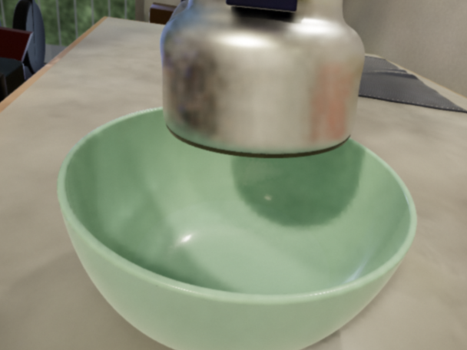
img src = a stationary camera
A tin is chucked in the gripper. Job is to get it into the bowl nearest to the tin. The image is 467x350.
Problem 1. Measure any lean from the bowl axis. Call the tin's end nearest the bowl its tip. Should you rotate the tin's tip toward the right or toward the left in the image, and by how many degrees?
Toward the left, 6°
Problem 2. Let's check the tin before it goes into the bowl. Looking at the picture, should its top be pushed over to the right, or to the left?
Right
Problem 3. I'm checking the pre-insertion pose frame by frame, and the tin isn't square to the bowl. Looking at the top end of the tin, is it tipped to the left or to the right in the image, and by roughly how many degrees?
To the left, about 6°
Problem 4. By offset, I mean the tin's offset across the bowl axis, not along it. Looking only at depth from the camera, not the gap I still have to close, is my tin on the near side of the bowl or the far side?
It's on the far side.
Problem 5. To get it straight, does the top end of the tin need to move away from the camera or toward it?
Toward
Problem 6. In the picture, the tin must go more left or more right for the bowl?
More left
